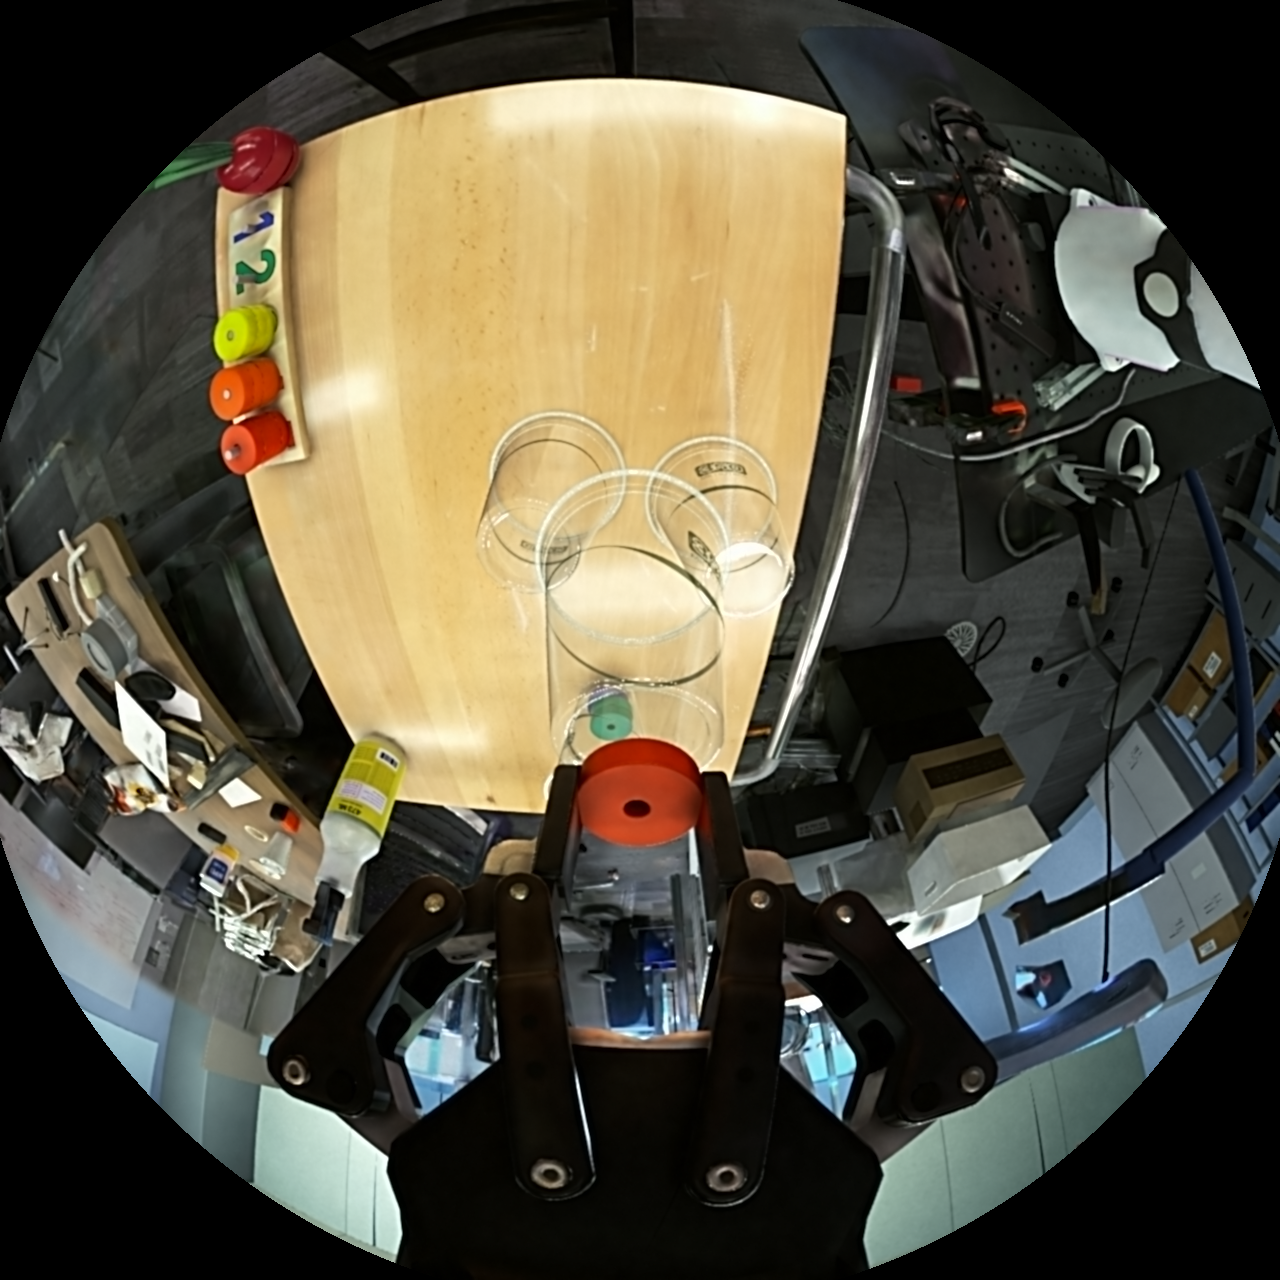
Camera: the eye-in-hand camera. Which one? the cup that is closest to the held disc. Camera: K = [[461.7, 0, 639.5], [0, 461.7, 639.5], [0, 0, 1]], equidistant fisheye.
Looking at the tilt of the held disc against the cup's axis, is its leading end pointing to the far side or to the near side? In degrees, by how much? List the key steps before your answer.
Leading end at (639,783)
10 mm back along its center line: (639,808)
If it were straight, that would be at (640,811)
The difference has a component of 2.9 px to the near side
At about 1.79 px/mm, that's 2.9 / 1.79 = 1.6 mm
Its back end leans asin(1.6 / 10) = 9° that way, so its leading end points to the far side
Answer: far side, 9°

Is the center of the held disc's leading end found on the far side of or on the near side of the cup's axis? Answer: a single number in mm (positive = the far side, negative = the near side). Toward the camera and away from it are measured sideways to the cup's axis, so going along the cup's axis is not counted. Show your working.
Leading end at (639,783), cup at (638,736)
Gap along the axis ≈ 9.7 mm
Pushed straight on, it lands at (638,757)
Its miss has a component of 21.1 px to the far side
Scale that way ≈ 2.05 px/mm
Offset = 21.1 / 2.05 = 10.3 mm
Answer: 10.3
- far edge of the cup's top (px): (639,776)
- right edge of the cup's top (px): (708,733)
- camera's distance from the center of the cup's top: 13.7 cm
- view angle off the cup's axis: 50°
